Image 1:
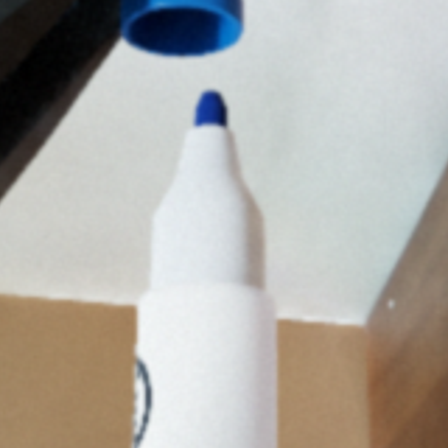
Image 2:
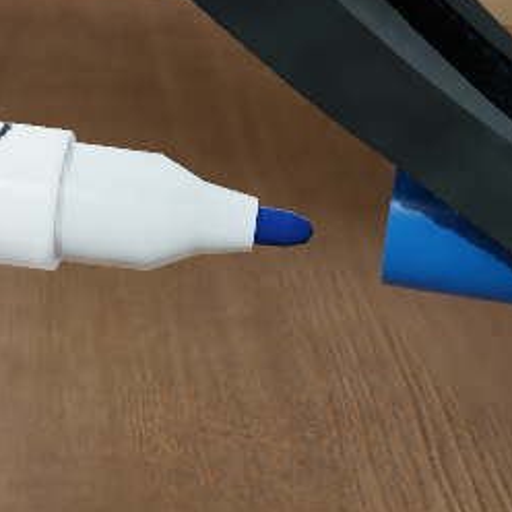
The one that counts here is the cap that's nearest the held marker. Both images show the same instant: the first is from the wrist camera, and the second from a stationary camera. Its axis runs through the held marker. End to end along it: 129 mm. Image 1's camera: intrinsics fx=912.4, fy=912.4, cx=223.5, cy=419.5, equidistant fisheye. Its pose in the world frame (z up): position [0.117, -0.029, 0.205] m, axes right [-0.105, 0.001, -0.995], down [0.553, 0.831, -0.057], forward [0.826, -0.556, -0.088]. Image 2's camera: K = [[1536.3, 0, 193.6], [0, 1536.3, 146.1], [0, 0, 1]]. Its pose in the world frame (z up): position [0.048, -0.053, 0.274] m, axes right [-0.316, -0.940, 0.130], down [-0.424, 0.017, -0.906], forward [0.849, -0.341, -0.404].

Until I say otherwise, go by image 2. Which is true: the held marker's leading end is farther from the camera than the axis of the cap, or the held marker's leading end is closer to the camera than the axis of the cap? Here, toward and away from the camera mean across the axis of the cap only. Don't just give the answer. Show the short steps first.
Image 2: leading end at (314, 232), cap at (392, 214)
Image 1: leading end at (211, 90), cap at (181, 31)
Let g be the gap along the axis, d the offset away from image 2's camera, and s the offset downward in image 2
s ≈ 3.3 mm
In image 2 it looks 8.1 mm out along the axis: 1.0 g - 0.04 d = 8.1
In image 1 it looks 7.3 mm out along the axis: 0.89 g + 0.42 d - 0.18 s = 7.3
Solving: g = 8.2 mm, d = 1.5 mm
Answer: farther
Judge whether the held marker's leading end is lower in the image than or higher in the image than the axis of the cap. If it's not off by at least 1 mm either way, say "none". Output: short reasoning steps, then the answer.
Leading end at (314, 232), cap at (392, 214)
Gap along the axis ≈ 8.1 mm
Pushed straight in, it lands at (388, 244)
Its miss has a component of 30.4 px down in the image
Scale that way ≈ 9.28 px/mm
Offset = 30.4 / 9.28 = 3.3 mm
Answer: lower
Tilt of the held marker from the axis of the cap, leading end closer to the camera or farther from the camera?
farther
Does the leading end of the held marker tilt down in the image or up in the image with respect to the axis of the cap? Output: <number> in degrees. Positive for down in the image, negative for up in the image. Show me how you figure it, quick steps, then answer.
Leading end at (314, 232)
30 mm back along its center line: (42, 197)
If it were straight, that would be at (50, 190)
The difference has a component of 8.0 px down in the image
At about 9.0 px/mm, that's 8.0 / 9.0 = 0.9 mm
Its back end leans asin(0.9 / 30) = 2° that way, so its leading end points up in the image
Answer: -2
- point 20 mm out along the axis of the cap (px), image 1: (181, 181)
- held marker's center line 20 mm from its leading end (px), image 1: (208, 240)
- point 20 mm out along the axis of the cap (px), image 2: (210, 185)
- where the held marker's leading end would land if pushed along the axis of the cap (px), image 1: (211, 32)
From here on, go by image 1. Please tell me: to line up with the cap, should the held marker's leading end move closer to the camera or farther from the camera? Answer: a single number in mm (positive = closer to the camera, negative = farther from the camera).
0.3
